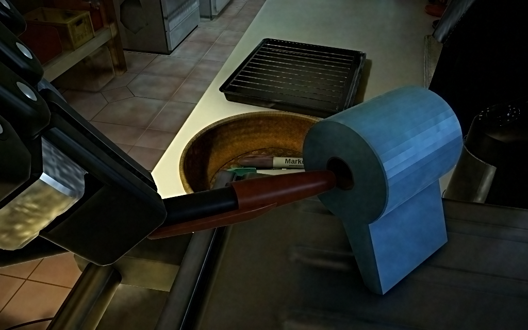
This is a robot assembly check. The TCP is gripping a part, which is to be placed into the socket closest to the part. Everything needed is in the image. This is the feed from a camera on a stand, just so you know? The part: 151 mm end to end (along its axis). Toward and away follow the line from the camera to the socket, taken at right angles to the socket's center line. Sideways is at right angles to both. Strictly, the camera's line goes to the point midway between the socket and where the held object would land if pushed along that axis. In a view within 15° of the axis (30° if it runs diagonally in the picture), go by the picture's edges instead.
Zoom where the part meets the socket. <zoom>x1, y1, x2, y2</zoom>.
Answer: <zoom>230, 90, 420, 280</zoom>
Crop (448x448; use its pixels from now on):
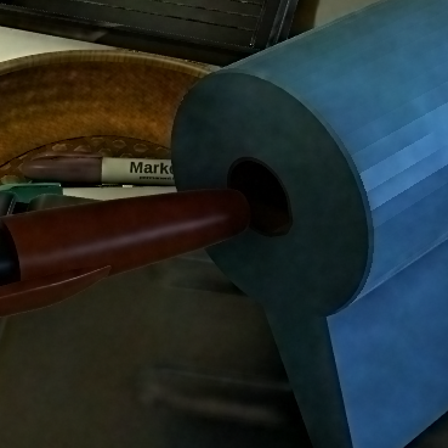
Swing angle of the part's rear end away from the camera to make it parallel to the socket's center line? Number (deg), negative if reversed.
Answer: -1
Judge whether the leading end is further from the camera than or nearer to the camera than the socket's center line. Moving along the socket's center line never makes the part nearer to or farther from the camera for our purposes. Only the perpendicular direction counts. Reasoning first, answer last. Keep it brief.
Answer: Leading end at (237, 210), socket at (259, 198)
Gap along the axis ≈ 3.1 mm
Pushed straight in, it lands at (253, 202)
Its miss has a component of 7.4 px further from the camera
Scale that way ≈ 4.3 px/mm
Offset = 7.4 / 4.3 = 1.7 mm
=> Further
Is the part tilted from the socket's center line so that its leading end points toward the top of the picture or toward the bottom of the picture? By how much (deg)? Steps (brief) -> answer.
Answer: Leading end at (237, 210)
30 mm back along its center line: (52, 249)
If it were straight, that would be at (73, 300)
The difference has a component of 55.1 px toward the top of the picture
At about 7.74 px/mm, that's 55.1 / 7.74 = 7.1 mm
Its rear end leans asin(7.1 / 30) = 14° that way, so its leading end points toward the bottom of the picture
=> 14° down
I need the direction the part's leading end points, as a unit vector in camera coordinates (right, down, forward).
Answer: [0.89, -0.15, 0.44]
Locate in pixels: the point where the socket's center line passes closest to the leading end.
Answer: (244, 206)
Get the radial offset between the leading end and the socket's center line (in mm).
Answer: 1.7
